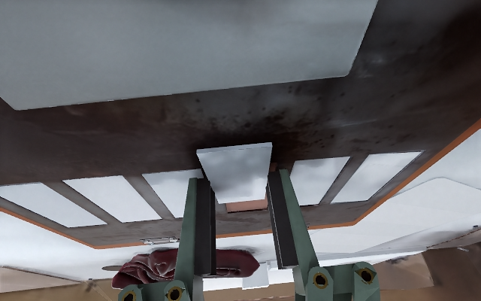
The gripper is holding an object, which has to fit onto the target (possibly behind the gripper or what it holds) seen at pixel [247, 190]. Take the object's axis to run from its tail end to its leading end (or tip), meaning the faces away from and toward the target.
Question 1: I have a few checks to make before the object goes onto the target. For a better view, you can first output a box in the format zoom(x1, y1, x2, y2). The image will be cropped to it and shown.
zoom(90, 0, 340, 250)
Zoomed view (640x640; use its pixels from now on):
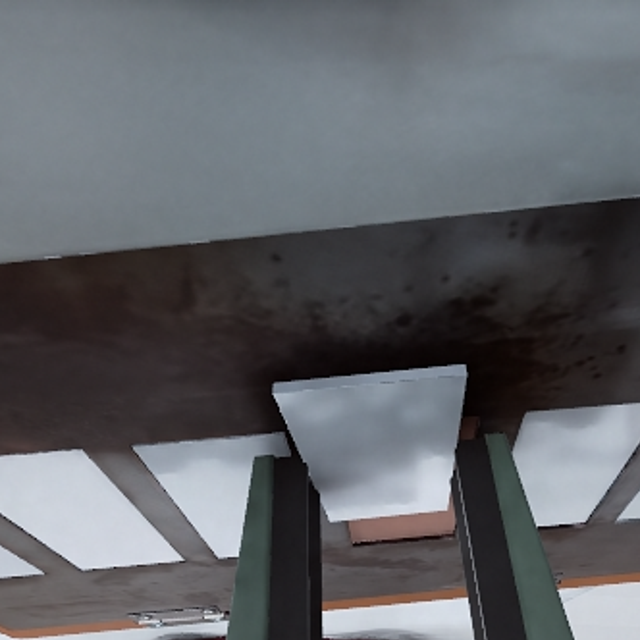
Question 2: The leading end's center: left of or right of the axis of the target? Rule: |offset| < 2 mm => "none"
Left
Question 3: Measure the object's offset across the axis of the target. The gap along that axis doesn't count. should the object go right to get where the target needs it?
yes
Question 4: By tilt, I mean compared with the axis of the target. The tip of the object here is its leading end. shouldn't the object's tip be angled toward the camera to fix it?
no
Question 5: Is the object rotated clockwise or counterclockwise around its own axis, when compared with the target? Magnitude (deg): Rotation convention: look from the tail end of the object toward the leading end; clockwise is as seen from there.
Counterclockwise, 2°
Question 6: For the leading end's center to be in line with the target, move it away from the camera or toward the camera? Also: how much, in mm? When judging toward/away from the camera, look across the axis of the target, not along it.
Away, 29.3 mm
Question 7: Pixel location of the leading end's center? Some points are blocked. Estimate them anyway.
[381, 457]
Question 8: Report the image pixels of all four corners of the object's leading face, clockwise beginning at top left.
[273, 383], [465, 364], [446, 502], [329, 514]
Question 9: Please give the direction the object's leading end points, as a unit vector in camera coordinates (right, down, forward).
[-0.09, -0.85, 0.52]
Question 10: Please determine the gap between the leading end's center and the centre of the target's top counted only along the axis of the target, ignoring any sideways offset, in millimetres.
5.8 mm
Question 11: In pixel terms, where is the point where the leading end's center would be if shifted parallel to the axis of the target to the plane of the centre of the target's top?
[379, 437]
